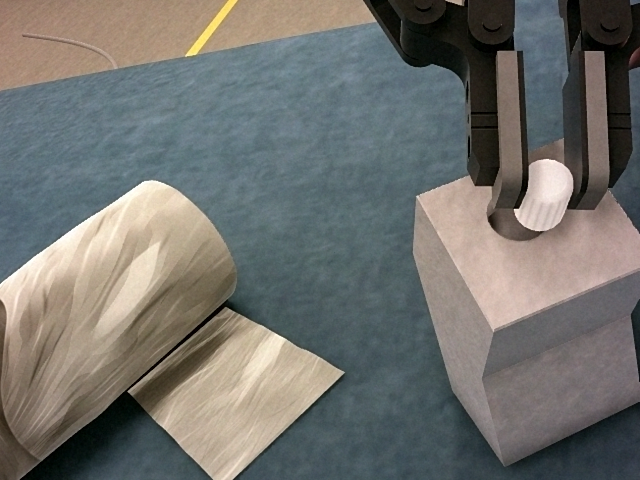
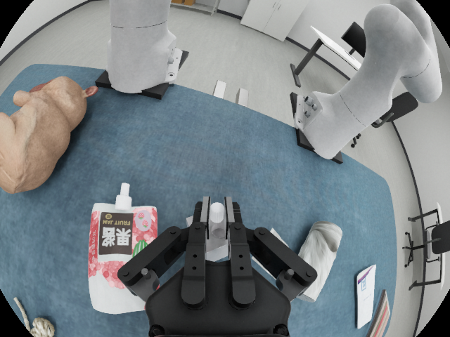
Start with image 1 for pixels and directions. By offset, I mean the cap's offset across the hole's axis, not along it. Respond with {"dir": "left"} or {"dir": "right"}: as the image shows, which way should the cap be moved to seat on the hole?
{"dir": "left"}
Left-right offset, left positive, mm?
-5 mm
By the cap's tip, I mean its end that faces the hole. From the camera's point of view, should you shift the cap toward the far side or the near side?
The far side
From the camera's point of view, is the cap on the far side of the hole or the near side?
The near side
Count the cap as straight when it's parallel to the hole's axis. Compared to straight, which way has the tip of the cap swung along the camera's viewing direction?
Away from the camera
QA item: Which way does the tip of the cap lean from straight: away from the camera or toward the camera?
The tip leans 4.6° away from the camera.
